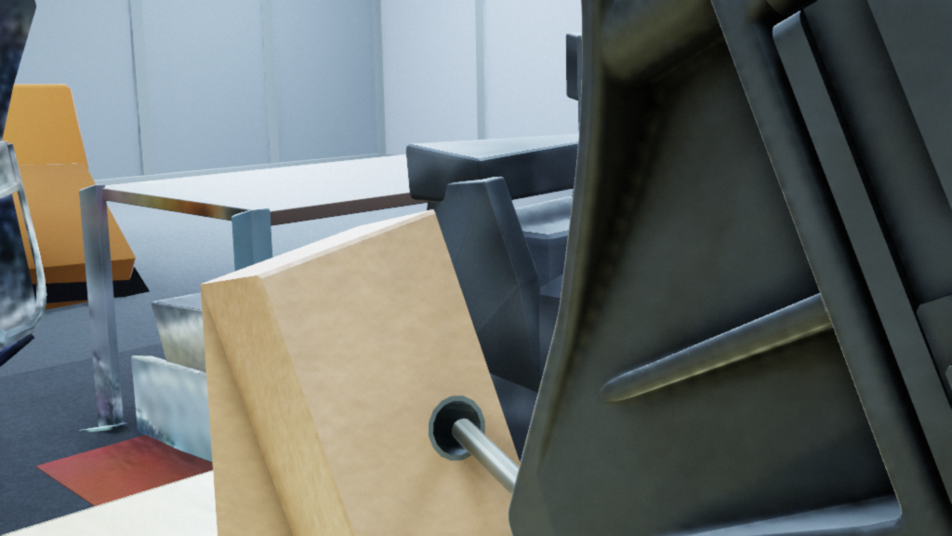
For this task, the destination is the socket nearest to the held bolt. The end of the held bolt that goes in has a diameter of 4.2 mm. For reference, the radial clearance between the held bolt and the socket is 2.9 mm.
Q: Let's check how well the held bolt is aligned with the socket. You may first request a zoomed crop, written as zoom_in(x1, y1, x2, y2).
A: zoom_in(400, 370, 530, 500)
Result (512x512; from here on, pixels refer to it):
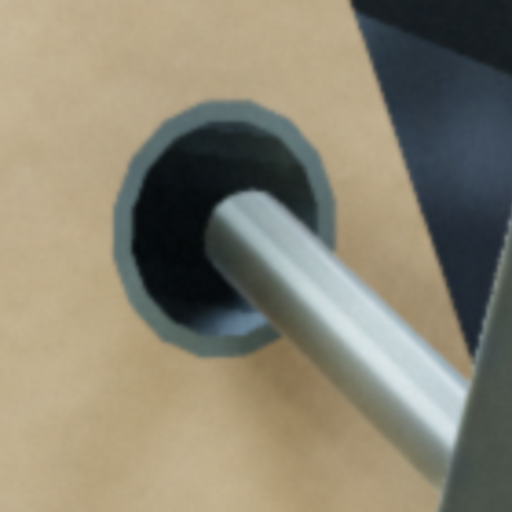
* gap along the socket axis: 1.1 mm
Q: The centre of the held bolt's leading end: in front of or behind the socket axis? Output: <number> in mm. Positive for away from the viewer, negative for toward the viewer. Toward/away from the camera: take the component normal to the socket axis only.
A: -0.1
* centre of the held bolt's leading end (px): (236, 224)
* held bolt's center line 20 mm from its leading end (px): (423, 408)
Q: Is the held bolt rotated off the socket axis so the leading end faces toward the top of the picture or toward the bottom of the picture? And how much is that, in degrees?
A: up, 19°
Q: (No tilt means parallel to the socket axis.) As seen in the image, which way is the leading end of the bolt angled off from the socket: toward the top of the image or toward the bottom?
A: top
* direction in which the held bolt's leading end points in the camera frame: [-0.42, -0.27, 0.87]
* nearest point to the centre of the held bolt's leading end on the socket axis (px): (237, 230)
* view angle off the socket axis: 29°
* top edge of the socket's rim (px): (241, 120)
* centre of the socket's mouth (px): (225, 228)
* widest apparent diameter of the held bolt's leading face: 91 px
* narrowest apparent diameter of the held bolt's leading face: 73 px
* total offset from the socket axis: 0.3 mm
